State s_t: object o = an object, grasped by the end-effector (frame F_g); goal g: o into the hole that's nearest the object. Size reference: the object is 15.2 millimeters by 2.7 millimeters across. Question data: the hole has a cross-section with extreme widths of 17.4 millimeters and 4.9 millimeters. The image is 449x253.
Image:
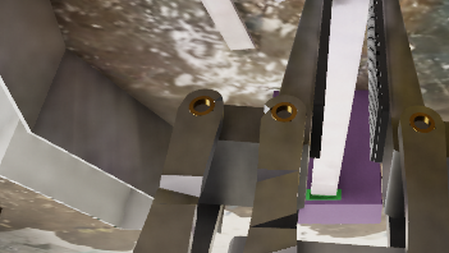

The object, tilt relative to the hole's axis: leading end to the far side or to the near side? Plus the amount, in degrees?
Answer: Near side, 3°
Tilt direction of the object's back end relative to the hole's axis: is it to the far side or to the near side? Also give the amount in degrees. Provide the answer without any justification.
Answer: Far side, 3°
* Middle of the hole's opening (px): [323, 194]
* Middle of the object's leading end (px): [323, 192]
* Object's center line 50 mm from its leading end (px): [328, 157]
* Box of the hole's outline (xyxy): [309, 190, 337, 198]
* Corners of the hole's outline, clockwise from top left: [309, 190], [337, 190], [337, 198], [309, 198]
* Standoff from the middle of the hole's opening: 2 mm
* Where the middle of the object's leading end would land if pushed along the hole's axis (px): [323, 193]
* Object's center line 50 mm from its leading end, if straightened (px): [319, 163]
